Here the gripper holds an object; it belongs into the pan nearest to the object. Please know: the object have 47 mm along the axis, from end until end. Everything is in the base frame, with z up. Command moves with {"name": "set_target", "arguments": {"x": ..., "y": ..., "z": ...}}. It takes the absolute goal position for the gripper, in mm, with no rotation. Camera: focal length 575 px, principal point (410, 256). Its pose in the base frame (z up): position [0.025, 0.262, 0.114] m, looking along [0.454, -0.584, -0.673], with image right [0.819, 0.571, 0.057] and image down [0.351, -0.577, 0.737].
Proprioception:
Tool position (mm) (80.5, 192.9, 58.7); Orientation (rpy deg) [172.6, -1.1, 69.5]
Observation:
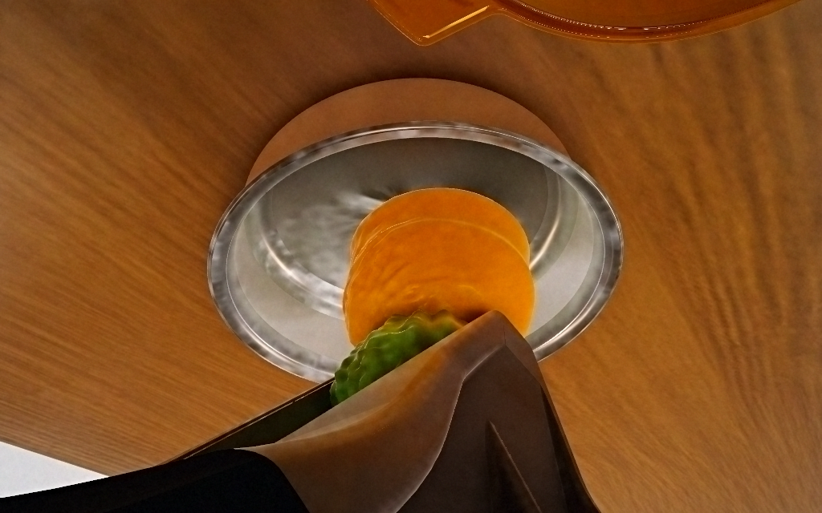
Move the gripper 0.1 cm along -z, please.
{"name": "set_target", "arguments": {"x": 80.5, "y": 192.9, "z": 57.7}}
